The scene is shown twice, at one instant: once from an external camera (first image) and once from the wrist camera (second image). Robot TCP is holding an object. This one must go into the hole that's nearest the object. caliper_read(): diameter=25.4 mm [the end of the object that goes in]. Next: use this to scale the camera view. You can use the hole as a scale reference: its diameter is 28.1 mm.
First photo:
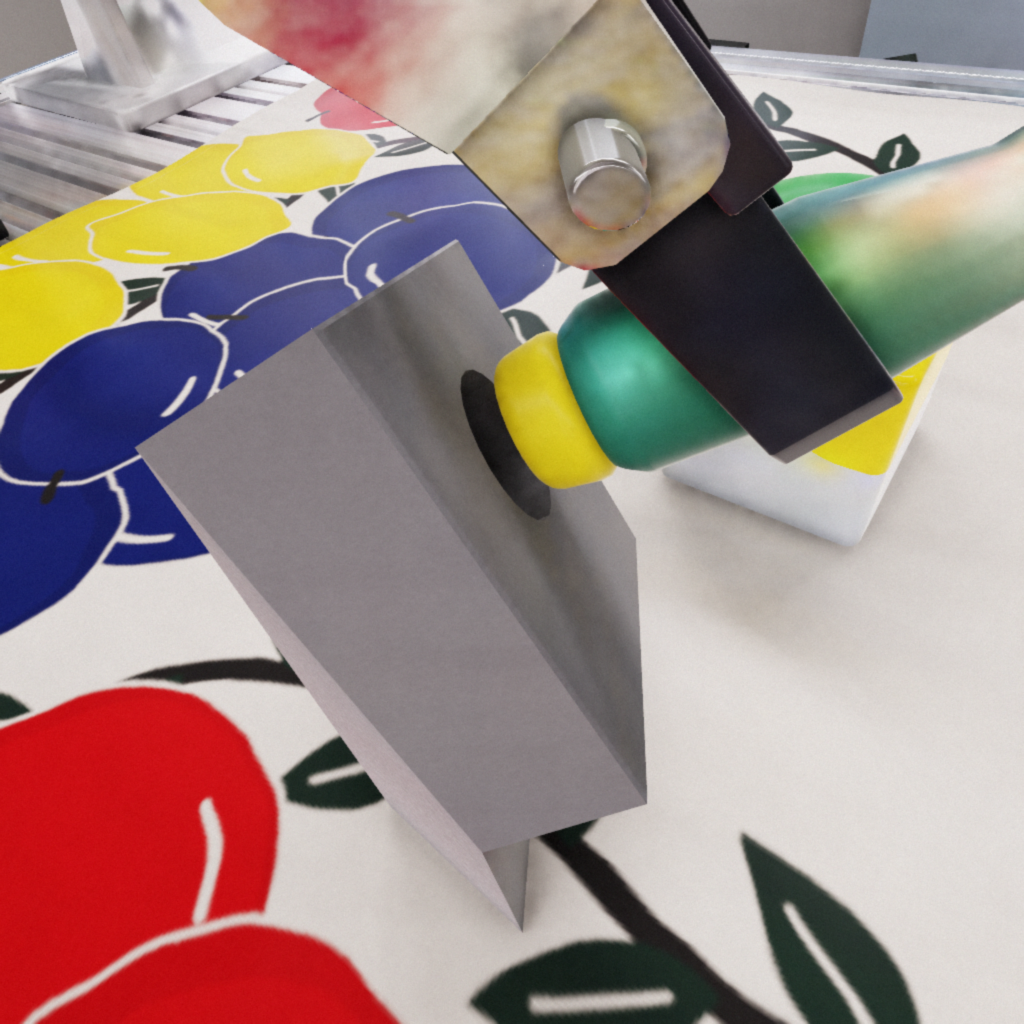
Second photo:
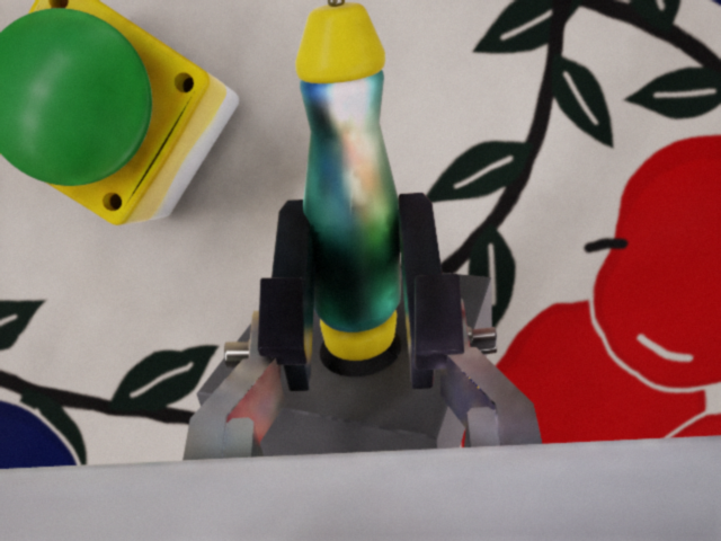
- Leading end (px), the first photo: [523, 428]
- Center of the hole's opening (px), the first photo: [508, 444]
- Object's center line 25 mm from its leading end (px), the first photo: [665, 362]
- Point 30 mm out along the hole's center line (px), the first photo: [672, 358]
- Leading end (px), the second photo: [360, 342]
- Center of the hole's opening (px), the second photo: [360, 347]
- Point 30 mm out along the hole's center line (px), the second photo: [349, 273]
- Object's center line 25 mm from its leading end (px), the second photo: [351, 276]
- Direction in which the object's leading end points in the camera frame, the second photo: [0.11, 0.86, 0.49]
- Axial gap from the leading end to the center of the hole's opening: 4.0 mm
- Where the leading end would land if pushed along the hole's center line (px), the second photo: [361, 351]
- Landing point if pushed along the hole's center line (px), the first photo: [503, 439]
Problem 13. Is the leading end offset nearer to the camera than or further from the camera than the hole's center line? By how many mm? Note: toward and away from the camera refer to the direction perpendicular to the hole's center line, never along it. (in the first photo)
1.4 mm nearer
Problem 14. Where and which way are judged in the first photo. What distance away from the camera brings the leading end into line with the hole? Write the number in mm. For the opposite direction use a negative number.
1.4
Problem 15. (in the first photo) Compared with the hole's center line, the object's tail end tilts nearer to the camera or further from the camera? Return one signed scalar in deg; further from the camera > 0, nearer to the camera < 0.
1
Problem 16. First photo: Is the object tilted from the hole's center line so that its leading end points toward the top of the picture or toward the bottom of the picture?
Up
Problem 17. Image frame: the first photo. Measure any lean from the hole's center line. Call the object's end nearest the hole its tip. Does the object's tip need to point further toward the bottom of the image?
Yes
